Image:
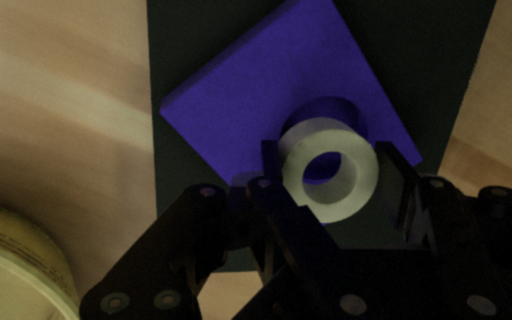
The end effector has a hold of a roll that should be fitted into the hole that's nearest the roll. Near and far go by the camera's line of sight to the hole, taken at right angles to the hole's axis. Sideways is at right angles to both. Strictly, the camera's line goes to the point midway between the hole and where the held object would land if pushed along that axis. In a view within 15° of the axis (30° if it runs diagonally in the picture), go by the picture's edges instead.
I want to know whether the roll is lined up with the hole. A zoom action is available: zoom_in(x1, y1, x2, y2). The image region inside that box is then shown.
zoom_in(180, 20, 410, 250)
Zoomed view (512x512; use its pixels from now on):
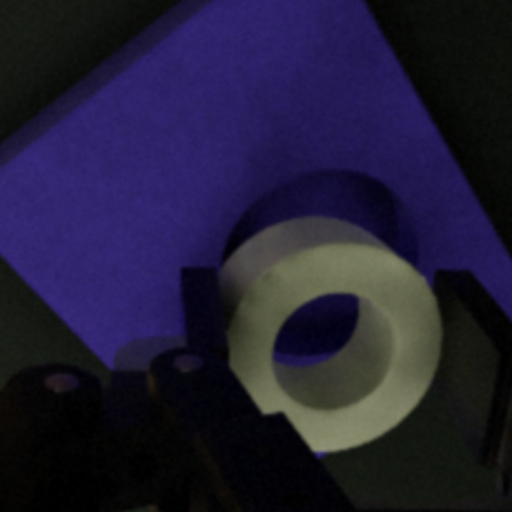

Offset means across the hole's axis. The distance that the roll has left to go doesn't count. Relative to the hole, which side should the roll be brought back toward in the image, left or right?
Right
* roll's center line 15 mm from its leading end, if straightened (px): (327, 351)
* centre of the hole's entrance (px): (320, 267)
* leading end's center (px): (305, 315)
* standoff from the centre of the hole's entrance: 14 mm
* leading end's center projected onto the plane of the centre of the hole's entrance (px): (287, 287)
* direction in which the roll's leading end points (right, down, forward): [-0.13, -0.36, 0.92]

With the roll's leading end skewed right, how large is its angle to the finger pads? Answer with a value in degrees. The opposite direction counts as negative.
-7
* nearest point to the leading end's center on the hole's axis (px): (340, 294)
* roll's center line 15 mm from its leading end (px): (326, 343)

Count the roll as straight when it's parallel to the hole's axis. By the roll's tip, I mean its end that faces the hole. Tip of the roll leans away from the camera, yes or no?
Yes

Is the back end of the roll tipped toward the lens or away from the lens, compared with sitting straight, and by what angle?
Toward the lens, 6°
